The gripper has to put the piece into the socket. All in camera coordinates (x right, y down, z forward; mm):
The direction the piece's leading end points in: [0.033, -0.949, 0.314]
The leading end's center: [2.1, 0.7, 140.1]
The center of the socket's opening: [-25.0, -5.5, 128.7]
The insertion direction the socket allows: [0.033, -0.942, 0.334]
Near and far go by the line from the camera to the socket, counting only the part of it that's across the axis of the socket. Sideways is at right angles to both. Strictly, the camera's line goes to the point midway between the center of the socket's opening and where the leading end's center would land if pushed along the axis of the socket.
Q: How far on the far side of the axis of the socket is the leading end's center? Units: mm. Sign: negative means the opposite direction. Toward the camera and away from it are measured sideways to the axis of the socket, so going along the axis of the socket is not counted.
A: 9.9
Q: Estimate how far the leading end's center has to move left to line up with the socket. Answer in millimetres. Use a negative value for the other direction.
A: 28.3
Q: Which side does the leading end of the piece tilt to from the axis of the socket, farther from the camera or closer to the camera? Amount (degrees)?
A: Closer, 1 degree
